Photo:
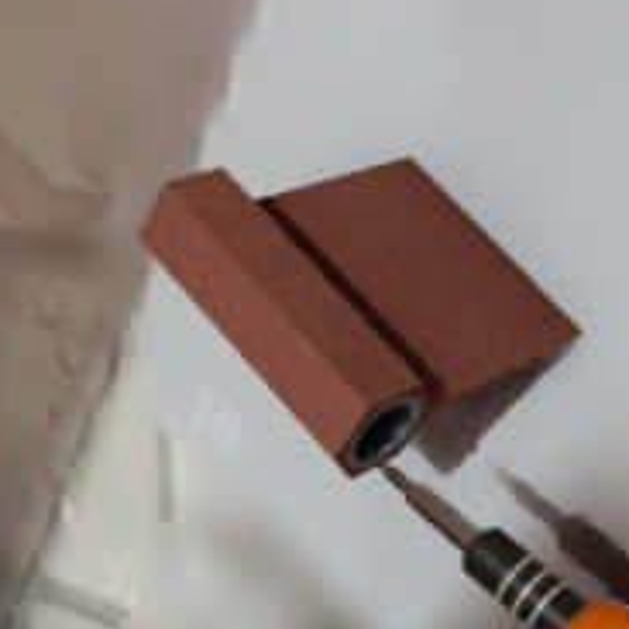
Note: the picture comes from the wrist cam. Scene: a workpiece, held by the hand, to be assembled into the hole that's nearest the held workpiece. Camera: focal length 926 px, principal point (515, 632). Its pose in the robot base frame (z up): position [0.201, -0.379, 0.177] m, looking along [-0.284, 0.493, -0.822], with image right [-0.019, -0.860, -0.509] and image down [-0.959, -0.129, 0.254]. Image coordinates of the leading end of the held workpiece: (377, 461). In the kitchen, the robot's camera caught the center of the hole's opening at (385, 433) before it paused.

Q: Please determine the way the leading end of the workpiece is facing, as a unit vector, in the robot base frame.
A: [0.57, 0.82, 0.05]

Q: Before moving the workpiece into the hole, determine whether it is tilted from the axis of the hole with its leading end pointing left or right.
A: Left

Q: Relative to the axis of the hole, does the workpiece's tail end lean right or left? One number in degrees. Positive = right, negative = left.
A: 8

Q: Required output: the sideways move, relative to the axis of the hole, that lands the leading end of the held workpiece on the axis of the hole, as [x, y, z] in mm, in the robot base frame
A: [-1.2, 1.1, -10.5]

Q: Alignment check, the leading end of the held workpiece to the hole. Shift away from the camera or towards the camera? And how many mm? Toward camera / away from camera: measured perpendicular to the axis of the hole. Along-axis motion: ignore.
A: Away, 9.8 mm

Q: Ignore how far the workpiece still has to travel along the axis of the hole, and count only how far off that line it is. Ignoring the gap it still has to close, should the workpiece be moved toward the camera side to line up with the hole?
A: No

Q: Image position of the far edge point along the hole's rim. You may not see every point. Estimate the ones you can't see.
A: (395, 445)

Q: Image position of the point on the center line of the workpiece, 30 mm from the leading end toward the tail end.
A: (514, 577)

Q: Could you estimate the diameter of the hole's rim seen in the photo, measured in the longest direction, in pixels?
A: 77 px

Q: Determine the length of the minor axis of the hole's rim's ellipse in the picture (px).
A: 33 px

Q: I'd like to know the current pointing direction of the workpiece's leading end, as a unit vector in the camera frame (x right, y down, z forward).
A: [-0.74, -0.64, 0.21]

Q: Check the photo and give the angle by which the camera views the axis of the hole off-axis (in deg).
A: 65°

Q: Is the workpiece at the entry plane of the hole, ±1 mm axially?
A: No

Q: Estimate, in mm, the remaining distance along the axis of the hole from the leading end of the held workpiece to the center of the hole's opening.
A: 7.2 mm

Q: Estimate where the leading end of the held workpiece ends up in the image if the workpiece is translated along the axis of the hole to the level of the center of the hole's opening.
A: (349, 430)

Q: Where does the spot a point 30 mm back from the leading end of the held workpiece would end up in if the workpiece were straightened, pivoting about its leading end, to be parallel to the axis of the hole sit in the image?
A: (497, 596)
